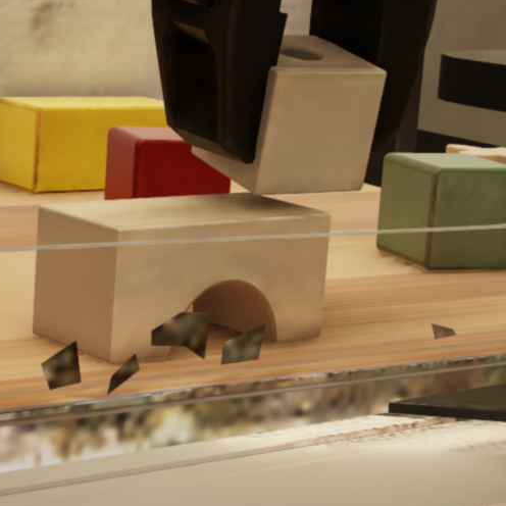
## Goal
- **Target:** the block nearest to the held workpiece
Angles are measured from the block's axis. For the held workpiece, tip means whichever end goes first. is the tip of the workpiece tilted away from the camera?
yes
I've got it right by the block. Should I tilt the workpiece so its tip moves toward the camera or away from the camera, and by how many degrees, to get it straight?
Tip toward the camera, 10°
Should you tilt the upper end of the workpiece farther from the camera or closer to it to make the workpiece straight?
farther
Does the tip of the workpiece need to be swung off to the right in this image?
Yes.
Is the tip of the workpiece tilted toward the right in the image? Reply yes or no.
no
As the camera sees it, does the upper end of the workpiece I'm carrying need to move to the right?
No
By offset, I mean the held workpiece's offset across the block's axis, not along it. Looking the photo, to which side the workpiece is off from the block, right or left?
Right
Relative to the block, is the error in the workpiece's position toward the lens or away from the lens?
Away from the lens
